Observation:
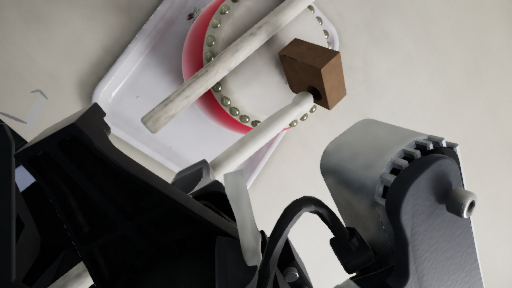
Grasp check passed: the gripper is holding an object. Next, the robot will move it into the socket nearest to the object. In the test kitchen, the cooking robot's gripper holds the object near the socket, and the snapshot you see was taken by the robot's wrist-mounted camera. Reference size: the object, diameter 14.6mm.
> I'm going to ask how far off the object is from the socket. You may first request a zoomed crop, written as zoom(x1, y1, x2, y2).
zoom(250, 60, 350, 160)
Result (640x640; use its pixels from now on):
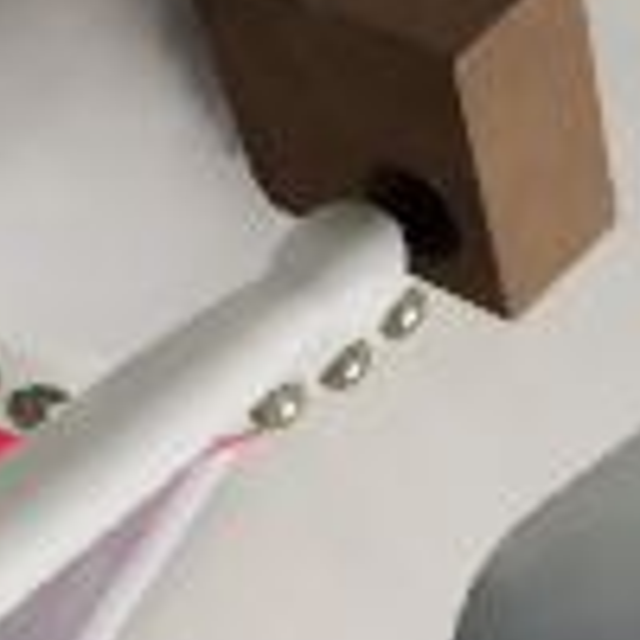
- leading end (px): [389, 226]
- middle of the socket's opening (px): [411, 212]
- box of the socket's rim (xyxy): [364, 162, 460, 261]
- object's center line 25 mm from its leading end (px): [246, 339]
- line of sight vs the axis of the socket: 63 degrees
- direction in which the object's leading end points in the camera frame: [0.74, -0.59, 0.33]
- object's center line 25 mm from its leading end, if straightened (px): [248, 357]
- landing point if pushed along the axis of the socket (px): [402, 213]
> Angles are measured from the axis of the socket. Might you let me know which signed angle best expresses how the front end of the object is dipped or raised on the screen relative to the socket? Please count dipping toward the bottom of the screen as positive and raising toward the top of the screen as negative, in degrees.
+4°
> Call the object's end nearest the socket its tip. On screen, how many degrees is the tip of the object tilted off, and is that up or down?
4°, down
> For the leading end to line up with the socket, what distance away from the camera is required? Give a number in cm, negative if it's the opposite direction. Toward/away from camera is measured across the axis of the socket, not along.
-0.19
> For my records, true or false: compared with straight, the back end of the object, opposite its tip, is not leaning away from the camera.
True
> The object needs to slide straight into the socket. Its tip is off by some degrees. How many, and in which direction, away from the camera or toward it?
7 degrees, away from the camera.
